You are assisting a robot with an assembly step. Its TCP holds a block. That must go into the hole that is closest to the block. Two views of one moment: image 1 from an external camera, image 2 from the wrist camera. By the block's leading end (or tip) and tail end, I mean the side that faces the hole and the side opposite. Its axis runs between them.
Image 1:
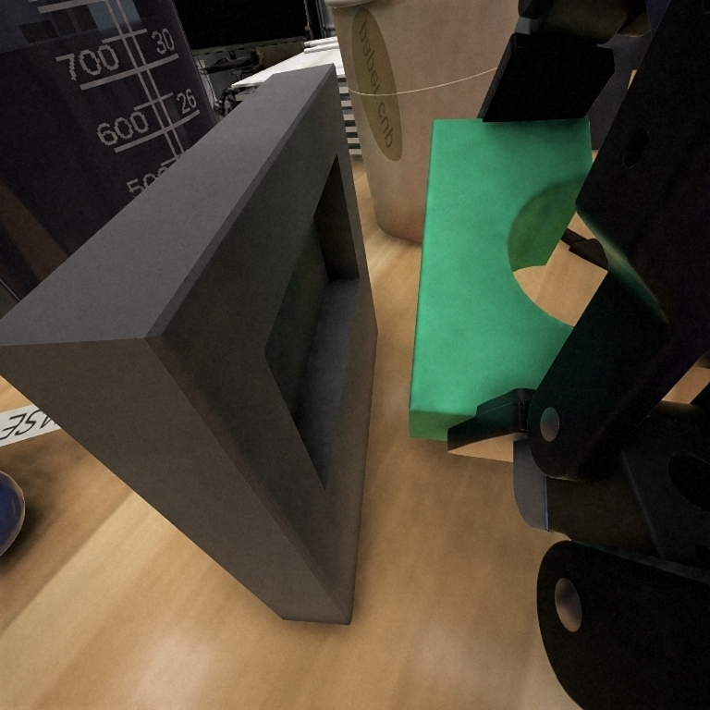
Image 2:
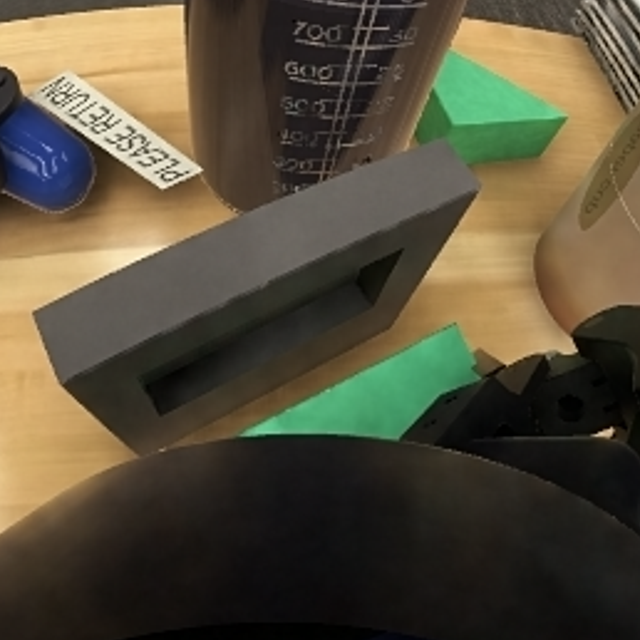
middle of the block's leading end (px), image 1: x=420, y=285
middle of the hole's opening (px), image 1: x=332, y=299
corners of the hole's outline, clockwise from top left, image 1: x=337, y=152, x=359, y=278, x=325, y=492, x=262, y=353
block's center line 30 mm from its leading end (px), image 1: x=543, y=290
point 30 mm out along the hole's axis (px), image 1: x=459, y=290
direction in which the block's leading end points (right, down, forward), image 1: [-0.98, -0.07, 0.17]
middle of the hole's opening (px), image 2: x=274, y=336
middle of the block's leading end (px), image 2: x=340, y=388
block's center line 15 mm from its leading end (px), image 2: x=363, y=434
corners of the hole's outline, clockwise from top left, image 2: x=136, y=377, x=404, y=247, x=372, y=307, x=160, y=416
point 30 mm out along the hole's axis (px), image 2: x=328, y=428
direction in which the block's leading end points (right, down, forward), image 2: [-0.45, -0.88, 0.17]
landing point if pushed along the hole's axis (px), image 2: x=303, y=327
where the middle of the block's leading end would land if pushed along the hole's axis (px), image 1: x=341, y=291

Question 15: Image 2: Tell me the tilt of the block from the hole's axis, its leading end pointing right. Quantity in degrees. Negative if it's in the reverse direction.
5

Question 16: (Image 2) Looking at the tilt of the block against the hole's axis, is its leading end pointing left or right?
right

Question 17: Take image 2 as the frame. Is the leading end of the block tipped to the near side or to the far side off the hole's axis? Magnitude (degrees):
near side, 4°

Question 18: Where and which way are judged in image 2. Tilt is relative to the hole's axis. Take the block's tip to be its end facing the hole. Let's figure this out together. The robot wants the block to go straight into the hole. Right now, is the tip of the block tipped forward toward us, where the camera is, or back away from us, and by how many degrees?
Forward toward us, 4 degrees.

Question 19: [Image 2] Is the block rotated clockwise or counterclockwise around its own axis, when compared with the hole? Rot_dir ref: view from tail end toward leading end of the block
counterclockwise

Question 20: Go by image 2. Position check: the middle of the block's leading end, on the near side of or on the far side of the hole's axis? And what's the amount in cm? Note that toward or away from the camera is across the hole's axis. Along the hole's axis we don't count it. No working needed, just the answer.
far side, 0.76 cm

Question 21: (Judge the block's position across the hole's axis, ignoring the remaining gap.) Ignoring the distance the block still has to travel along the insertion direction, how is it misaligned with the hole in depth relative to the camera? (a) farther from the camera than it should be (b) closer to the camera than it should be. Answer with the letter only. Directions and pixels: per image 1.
a

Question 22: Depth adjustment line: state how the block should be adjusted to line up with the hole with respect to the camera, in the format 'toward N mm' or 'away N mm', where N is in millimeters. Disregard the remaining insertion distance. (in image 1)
toward 11.4 mm

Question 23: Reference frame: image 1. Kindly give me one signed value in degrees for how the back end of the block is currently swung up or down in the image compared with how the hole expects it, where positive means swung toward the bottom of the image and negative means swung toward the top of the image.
+7°

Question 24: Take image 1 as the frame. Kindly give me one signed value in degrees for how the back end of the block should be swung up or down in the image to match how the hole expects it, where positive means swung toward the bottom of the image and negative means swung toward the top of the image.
-7°
